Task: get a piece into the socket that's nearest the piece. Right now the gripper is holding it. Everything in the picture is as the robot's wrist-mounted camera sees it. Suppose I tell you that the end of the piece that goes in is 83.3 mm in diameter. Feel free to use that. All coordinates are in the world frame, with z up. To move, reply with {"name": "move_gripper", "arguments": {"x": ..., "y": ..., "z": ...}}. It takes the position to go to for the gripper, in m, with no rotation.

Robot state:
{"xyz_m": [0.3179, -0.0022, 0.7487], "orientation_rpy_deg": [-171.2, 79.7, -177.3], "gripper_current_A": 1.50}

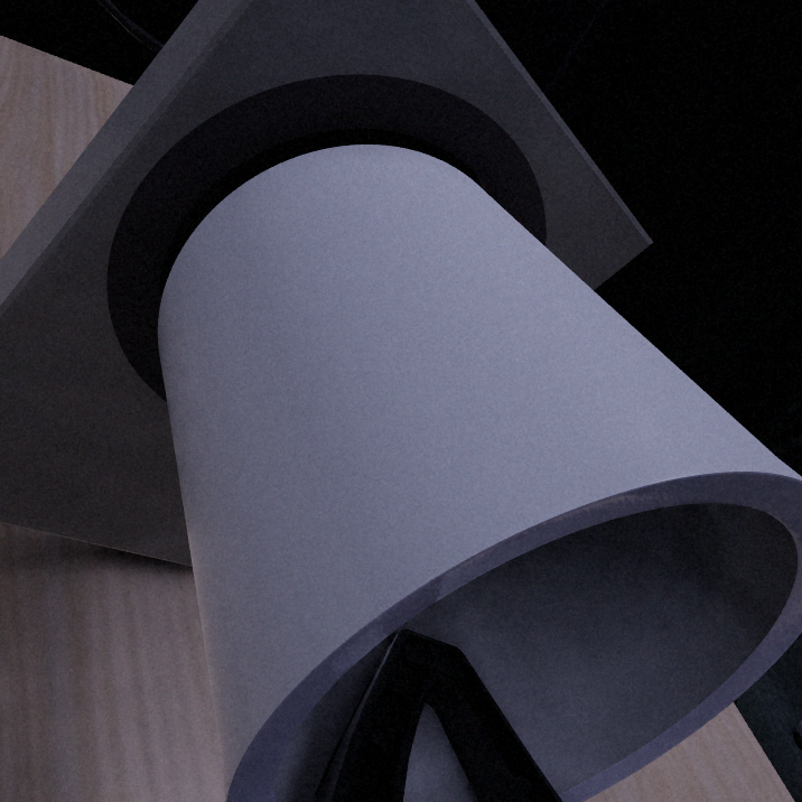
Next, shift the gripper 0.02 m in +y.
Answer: {"name": "move_gripper", "arguments": {"x": 0.3179, "y": 0.0178, "z": 0.7487}}
